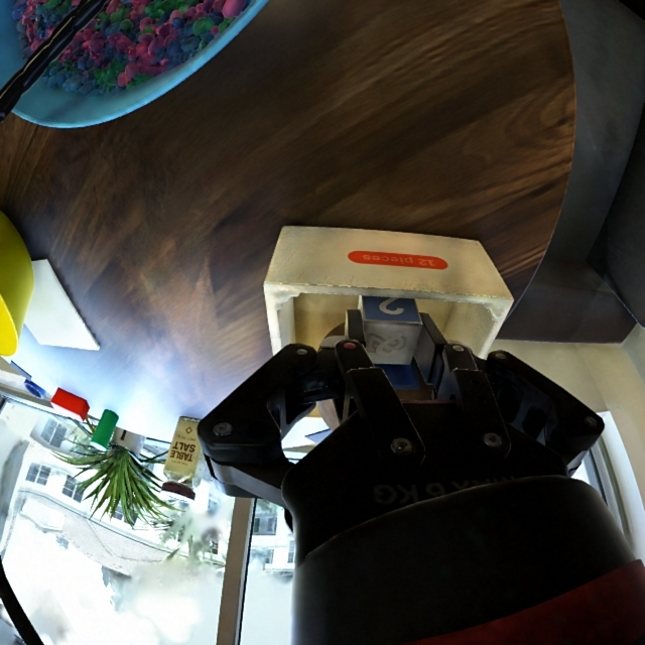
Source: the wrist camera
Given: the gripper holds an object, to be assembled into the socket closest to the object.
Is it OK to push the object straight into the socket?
Not yet. Swing the object's rear end 5° towards the camera, pivoting on its leading end. Move the object 2.4 mm right and 9.4 mm towards the camera. Then guide it straight in.
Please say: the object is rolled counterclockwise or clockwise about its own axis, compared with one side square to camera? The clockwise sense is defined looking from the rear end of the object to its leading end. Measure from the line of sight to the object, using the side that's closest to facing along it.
Counterclockwise
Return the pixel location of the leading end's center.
[381, 345]
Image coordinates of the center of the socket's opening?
[382, 360]
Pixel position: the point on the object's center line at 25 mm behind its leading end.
[388, 311]
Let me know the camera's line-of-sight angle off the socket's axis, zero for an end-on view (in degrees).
40°
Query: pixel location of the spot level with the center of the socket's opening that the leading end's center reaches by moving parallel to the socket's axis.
[381, 347]
